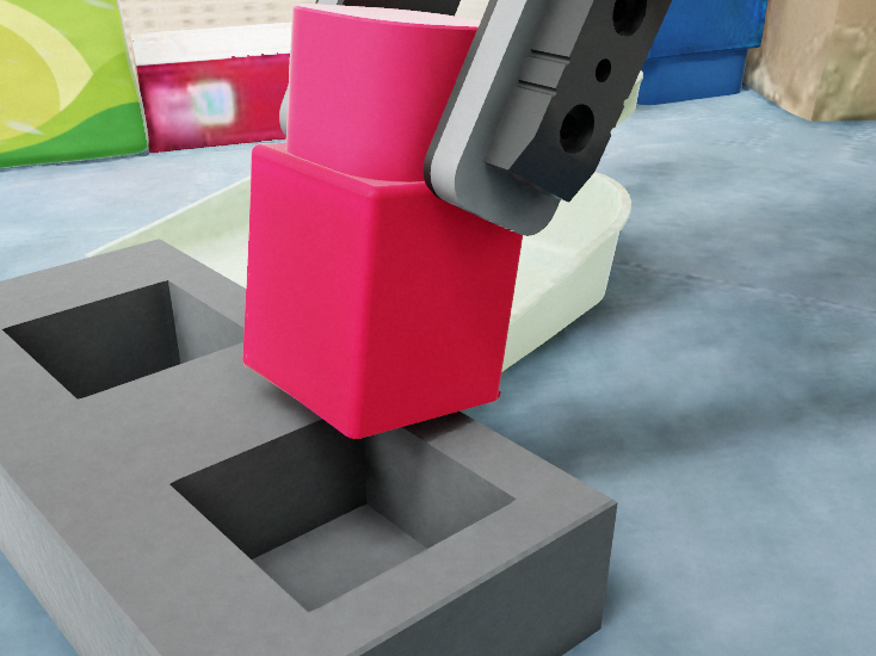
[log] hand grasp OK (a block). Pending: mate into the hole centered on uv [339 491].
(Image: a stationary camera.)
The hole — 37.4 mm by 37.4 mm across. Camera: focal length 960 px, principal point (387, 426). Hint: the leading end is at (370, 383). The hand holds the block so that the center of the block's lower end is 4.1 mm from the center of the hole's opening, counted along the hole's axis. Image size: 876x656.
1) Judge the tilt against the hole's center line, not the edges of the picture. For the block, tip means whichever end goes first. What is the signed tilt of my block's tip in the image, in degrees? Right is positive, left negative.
-7°

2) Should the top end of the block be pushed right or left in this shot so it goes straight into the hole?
Left.

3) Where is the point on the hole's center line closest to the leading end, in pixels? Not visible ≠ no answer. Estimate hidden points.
(338, 468)

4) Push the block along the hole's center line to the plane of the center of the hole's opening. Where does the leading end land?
(371, 404)

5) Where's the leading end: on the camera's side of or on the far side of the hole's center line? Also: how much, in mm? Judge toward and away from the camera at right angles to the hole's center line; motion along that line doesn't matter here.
Far side, 25.3 mm

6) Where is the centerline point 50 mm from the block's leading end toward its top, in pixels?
(399, 72)

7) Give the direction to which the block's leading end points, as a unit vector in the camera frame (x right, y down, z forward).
[-0.09, 0.89, 0.44]

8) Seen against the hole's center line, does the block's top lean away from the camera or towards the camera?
Away

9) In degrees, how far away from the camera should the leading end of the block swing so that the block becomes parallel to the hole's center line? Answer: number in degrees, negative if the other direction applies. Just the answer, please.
5
